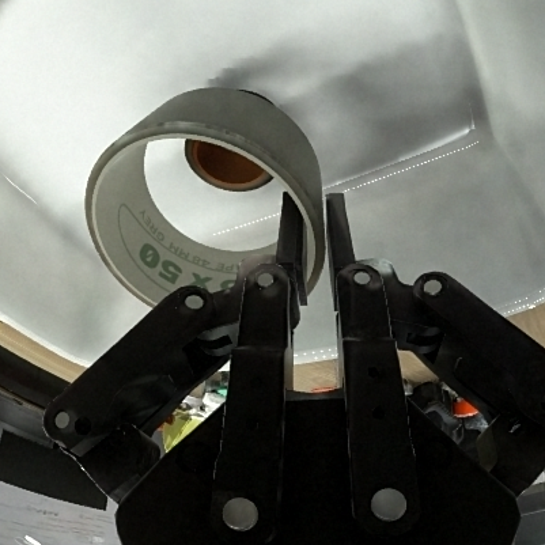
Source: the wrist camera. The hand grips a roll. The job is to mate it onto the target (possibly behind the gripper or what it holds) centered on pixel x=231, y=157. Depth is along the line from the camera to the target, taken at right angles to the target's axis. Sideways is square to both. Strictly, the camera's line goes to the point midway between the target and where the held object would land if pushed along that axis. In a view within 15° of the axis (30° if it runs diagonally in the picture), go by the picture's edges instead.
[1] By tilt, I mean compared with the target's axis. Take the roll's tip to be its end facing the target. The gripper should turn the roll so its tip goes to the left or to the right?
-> So the tip goes to the left.

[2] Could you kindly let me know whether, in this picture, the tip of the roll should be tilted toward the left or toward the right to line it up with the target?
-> The tip should be tilted toward the left.

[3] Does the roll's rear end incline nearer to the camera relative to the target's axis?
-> yes

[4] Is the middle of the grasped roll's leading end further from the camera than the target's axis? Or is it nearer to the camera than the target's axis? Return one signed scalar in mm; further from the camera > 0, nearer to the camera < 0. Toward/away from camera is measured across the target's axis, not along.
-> 1

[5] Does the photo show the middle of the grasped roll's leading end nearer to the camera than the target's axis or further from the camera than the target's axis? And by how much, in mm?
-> further, 1 mm

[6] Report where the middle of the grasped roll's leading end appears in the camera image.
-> [224, 182]

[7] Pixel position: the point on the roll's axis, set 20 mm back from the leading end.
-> [214, 204]

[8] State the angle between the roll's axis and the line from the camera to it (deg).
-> 29 deg

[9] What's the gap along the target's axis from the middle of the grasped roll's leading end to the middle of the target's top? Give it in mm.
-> 16 mm

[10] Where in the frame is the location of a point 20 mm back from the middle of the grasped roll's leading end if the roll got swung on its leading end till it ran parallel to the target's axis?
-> [214, 215]

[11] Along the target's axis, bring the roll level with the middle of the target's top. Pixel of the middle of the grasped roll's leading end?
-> [231, 158]

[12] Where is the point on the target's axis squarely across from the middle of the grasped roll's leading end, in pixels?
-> [224, 181]
